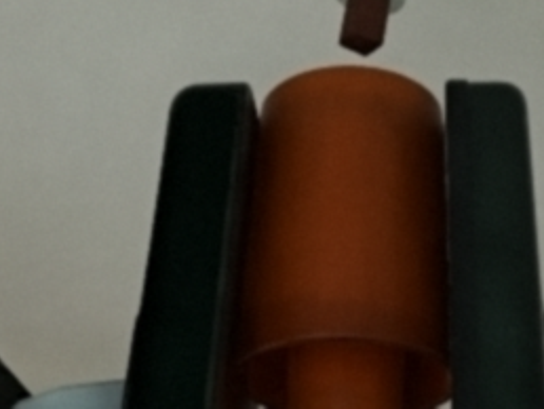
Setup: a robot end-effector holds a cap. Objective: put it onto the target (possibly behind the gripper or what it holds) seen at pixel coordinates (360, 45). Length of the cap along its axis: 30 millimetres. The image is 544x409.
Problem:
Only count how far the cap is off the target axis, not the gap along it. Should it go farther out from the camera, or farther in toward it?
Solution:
Farther in toward the camera, 2 mm.

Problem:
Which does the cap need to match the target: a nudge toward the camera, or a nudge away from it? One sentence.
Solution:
It needs a nudge toward the camera.

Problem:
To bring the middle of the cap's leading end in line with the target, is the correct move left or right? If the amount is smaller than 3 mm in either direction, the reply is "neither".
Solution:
neither

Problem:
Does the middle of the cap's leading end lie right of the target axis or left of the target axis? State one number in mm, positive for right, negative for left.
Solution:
0

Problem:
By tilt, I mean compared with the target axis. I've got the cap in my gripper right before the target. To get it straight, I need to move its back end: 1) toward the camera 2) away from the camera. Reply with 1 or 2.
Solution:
2

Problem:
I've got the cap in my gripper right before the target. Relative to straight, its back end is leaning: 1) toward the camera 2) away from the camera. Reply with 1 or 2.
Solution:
1

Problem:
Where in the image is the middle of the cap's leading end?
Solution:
[351, 115]

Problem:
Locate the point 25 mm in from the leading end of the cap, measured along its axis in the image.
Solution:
[345, 374]

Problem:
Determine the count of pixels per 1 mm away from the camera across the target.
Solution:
5.2

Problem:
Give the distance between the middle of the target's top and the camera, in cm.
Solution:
11.2 cm

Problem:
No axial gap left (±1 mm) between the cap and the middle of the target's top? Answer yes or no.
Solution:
no

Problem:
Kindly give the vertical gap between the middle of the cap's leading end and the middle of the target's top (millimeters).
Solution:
7 mm

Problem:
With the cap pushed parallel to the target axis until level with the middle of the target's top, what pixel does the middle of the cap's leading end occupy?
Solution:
[362, 55]

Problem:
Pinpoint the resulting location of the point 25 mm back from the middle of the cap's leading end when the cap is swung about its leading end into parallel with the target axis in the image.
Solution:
[305, 376]
